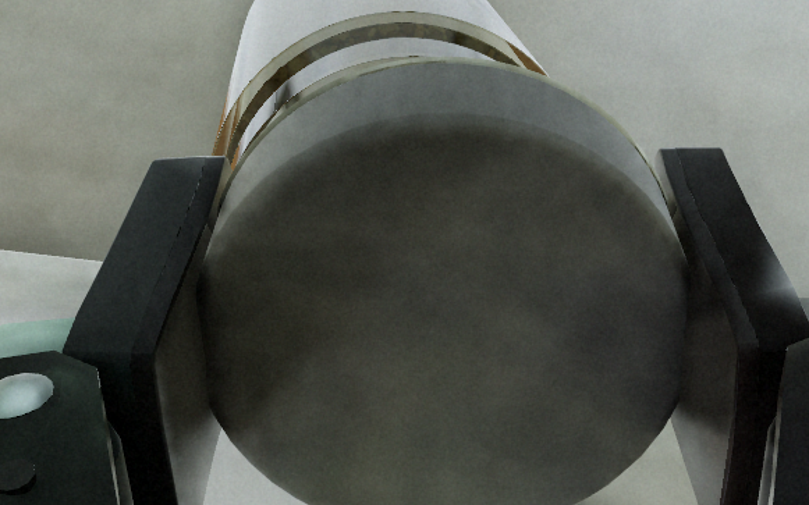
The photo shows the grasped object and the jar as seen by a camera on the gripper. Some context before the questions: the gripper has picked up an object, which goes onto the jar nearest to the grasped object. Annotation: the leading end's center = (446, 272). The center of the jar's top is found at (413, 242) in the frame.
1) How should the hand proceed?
Swing the object's rear end 7 degrees right and 7 degrees to the near side, pivoting on its leading end. Move the object 2 mm left and 1 mm to the near side. Then slide it straight on.
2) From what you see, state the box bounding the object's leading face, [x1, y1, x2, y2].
[210, 53, 675, 455]
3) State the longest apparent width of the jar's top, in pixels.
381
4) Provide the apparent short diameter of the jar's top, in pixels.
350
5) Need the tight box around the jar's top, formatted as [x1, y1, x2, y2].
[221, 57, 597, 408]
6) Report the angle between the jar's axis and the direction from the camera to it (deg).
21
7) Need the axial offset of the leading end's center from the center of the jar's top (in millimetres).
8
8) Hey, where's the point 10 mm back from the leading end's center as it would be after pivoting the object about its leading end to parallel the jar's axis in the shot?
(458, 314)
